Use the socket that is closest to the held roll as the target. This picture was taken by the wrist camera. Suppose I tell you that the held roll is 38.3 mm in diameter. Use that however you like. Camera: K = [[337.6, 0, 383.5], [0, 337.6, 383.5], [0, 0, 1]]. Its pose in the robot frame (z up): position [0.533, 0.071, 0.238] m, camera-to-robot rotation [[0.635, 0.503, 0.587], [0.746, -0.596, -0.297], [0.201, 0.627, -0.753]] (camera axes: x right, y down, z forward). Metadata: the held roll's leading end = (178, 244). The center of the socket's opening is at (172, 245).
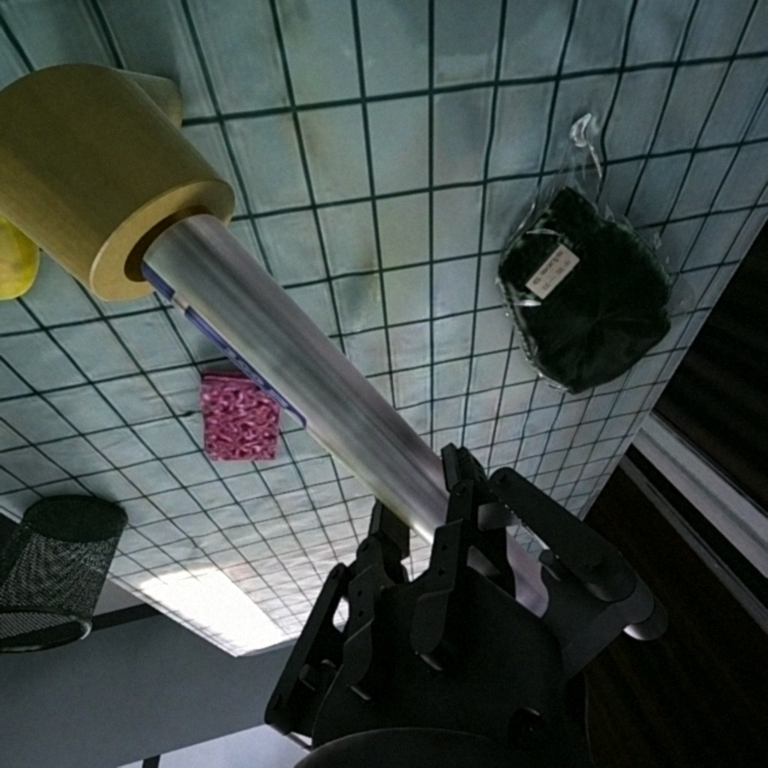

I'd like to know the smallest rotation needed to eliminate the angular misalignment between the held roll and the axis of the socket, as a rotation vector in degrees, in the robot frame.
[0, 0, 1]

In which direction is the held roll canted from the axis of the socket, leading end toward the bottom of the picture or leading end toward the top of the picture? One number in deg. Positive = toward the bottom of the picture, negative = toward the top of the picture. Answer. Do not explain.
-0.8

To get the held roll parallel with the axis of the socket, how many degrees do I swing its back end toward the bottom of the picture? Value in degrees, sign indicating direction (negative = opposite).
-0.8

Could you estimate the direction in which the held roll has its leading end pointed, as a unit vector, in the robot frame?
[-0.92, 0.01, -0.38]

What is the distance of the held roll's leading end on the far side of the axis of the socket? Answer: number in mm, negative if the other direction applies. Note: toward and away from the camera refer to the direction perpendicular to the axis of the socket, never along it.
0.3

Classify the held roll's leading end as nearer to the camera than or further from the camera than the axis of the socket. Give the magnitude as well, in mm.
0.3 mm further

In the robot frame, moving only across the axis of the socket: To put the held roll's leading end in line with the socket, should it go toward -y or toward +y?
-y

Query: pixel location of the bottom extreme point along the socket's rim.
(130, 280)

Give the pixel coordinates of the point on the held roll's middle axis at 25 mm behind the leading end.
(225, 291)

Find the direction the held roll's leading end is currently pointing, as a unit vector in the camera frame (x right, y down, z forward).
[-0.65, -0.71, -0.26]

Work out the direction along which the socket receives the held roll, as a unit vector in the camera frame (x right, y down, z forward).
[-0.66, -0.70, -0.26]

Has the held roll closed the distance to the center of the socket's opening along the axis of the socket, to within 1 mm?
Yes

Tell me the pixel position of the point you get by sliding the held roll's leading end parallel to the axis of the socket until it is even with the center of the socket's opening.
(176, 242)

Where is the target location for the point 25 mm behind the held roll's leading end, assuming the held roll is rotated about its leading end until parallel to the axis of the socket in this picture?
(226, 291)

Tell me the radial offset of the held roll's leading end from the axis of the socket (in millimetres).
2.1
